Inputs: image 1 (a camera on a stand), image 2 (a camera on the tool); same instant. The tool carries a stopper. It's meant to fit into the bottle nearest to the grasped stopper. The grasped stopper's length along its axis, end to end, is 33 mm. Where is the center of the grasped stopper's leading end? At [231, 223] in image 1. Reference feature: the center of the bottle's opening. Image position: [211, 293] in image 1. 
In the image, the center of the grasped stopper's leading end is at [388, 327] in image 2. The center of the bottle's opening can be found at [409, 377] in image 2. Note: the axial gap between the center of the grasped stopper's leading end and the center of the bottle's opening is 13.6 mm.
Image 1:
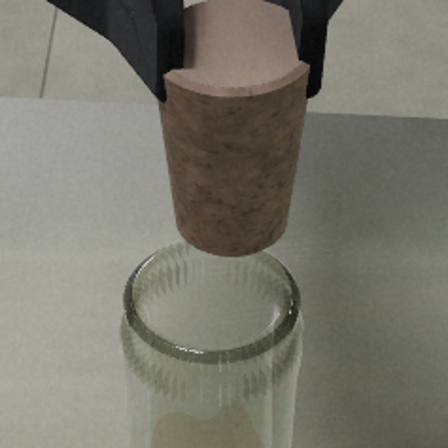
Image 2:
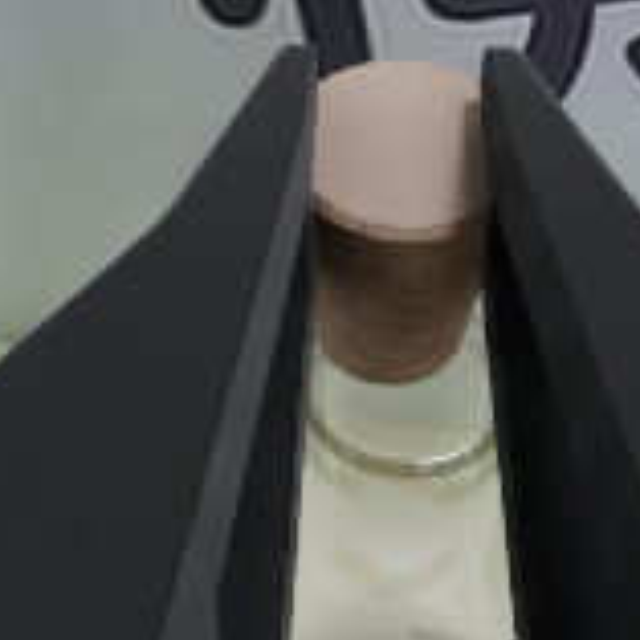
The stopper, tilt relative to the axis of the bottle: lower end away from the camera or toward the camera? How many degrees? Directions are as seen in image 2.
away, 1°
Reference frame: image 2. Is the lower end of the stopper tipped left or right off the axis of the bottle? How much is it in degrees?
left, 1°
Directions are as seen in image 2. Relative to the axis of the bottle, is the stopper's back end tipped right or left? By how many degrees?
right, 1°
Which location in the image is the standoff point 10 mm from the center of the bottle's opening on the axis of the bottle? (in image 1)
[212, 247]
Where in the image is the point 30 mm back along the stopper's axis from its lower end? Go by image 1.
[232, 61]
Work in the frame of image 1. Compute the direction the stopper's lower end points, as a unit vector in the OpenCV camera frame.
[0.07, 0.72, 0.69]
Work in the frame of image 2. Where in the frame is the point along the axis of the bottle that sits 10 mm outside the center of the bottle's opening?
[412, 334]
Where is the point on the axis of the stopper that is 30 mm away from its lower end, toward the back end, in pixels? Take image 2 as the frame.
[403, 162]
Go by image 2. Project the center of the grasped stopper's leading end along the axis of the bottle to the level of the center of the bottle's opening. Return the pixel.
[385, 385]
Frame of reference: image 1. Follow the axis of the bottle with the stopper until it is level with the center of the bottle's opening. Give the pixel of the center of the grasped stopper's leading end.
[229, 286]
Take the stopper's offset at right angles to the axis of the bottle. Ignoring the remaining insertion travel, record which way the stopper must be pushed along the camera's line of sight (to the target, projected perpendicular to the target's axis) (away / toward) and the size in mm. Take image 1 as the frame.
Toward, 1.6 mm
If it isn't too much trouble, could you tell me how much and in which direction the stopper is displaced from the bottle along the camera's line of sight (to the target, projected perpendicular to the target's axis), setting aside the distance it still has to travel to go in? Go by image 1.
1.6 mm away from the camera
